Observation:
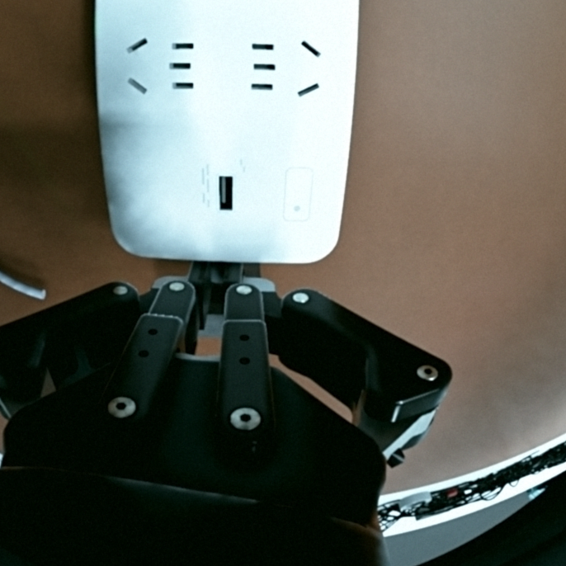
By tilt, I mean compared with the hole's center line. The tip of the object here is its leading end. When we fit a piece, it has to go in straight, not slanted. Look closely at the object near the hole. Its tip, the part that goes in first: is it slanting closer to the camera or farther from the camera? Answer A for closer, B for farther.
A
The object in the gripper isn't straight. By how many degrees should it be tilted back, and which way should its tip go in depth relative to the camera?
4°, tip away from the camera
